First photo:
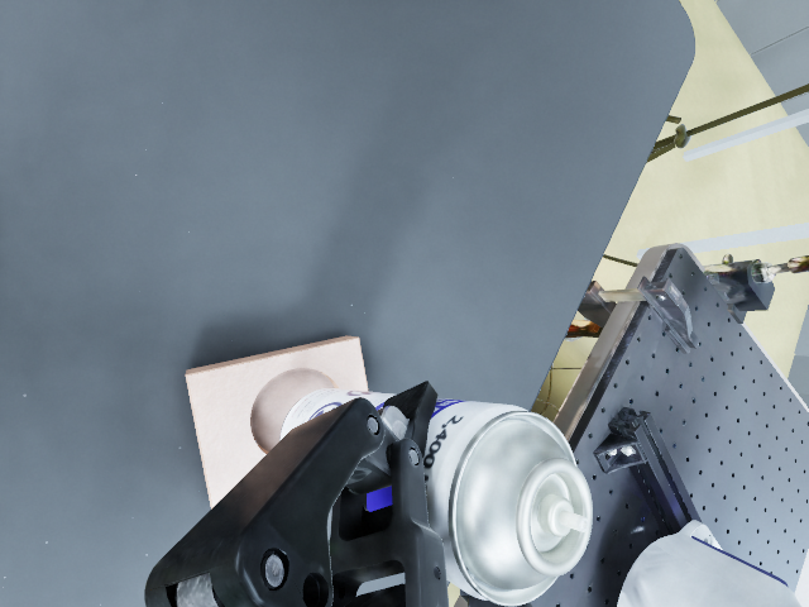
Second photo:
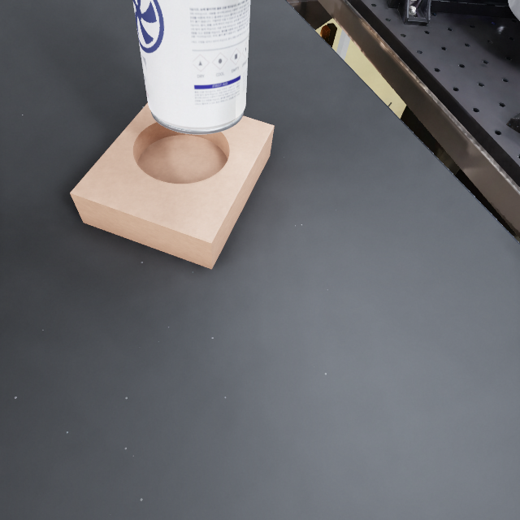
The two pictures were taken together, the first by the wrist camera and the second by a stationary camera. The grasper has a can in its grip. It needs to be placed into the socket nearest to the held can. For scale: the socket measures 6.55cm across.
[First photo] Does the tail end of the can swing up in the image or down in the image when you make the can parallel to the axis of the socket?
Down
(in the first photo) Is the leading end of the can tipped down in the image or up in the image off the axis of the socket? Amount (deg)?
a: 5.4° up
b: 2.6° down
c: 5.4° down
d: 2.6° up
c
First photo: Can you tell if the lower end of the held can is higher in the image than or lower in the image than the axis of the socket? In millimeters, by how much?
Lower, 7.8 mm
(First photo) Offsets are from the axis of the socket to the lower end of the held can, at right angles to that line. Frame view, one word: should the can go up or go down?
up
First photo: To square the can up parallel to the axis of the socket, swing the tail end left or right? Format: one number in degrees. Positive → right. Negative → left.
-7.0
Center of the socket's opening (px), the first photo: [300, 415]
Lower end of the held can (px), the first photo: [324, 435]
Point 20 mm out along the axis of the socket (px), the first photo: [306, 421]
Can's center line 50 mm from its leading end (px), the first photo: [359, 447]
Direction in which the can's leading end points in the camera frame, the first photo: [-0.53, 0.13, 0.84]
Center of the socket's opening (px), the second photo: [182, 148]
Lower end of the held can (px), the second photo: [197, 110]
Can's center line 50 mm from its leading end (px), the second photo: [193, 23]
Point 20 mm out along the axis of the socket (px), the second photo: [179, 124]
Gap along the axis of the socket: 29.0 mm
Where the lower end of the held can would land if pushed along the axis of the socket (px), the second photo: [199, 145]
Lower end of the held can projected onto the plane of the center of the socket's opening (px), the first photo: [313, 425]
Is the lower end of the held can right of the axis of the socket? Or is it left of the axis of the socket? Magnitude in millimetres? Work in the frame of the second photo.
Right, 12.1 mm
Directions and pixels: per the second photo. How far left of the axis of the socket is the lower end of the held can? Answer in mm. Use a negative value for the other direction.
-12.1
